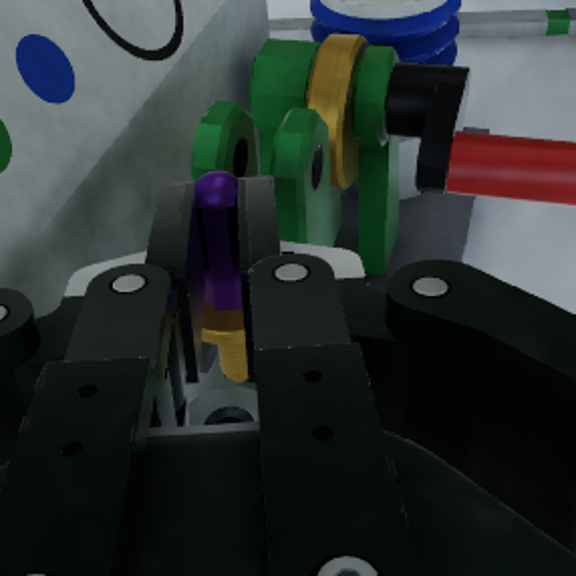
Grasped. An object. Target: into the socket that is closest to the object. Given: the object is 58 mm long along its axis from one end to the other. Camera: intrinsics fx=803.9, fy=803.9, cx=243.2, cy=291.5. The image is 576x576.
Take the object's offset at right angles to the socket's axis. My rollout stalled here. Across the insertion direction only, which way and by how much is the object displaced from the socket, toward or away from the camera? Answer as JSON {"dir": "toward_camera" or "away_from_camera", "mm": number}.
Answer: {"dir": "away_from_camera", "mm": 6.1}
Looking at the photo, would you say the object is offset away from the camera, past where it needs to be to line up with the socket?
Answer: Yes
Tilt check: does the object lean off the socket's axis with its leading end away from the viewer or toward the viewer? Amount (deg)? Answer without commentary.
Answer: 2° away
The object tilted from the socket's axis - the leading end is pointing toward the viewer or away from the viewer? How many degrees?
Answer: 2° away
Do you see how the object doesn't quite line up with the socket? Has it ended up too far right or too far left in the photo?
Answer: It's ended up too far right.
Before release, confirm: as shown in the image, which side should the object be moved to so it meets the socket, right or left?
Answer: Left
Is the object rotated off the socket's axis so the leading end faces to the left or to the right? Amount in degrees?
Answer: 1° left
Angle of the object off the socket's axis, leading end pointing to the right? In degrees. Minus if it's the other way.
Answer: -1
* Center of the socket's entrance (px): (229, 426)
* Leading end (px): (239, 374)
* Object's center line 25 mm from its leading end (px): (230, 301)
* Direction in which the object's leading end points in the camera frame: [0.07, 0.71, 0.70]
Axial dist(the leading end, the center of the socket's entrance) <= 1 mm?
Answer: No
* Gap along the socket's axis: 11.4 mm
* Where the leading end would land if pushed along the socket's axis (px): (243, 404)
